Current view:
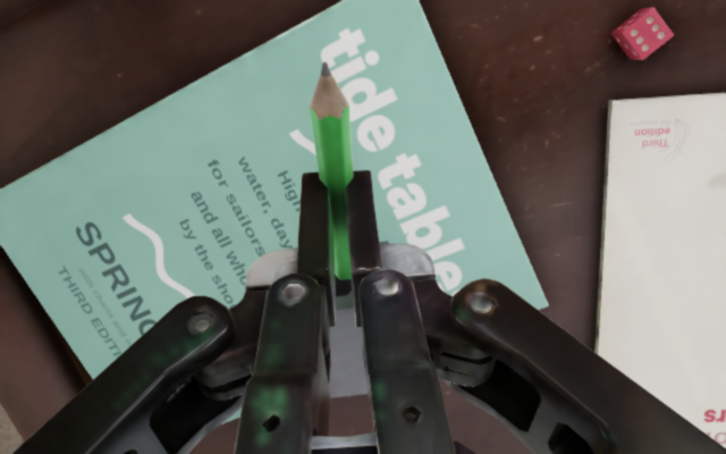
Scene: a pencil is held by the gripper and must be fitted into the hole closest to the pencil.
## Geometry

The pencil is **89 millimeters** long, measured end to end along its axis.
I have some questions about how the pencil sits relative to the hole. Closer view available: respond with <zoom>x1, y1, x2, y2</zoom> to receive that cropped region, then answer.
<zoom>280, 160, 430, 310</zoom>
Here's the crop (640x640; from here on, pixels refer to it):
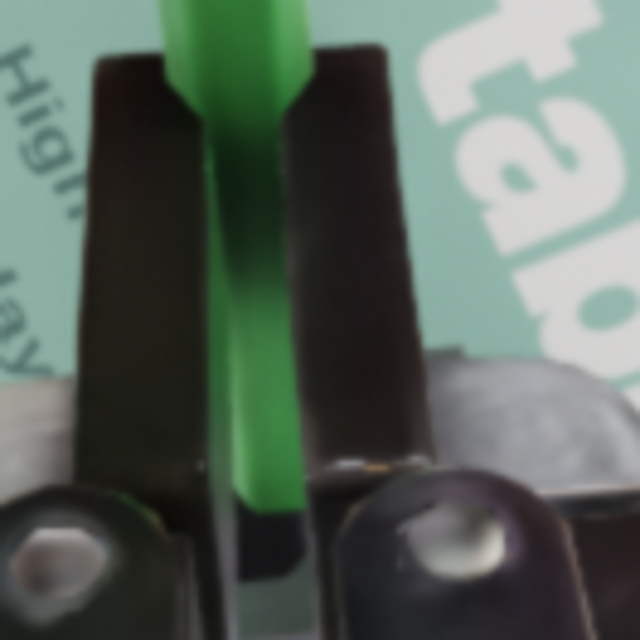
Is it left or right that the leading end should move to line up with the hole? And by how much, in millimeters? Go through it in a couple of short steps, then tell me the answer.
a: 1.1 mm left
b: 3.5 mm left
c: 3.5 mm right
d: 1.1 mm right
Leading end at (280, 467), hole at (248, 531)
Gap along the axis ≈ 4.4 mm
Pushed straight in, it lands at (287, 507)
Its miss has a component of 43.2 px right
Scale that way ≈ 12.43 px/mm
Offset = 43.2 / 12.43 = 3.5 mm
Answer: b
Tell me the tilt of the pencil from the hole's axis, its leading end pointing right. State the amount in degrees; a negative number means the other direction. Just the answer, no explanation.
-2
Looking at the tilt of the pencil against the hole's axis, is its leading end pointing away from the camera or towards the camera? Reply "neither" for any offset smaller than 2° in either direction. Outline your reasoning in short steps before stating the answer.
If it were straight, the pencil would be seen about 48° from end-on
It's seen about 28° from end-on
Its rear end leans 48 - 28 = 20° towards the camera, so its leading end points away from the camera
Answer: away
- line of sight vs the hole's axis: 47°
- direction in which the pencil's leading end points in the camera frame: [0.02, 0.54, 0.84]
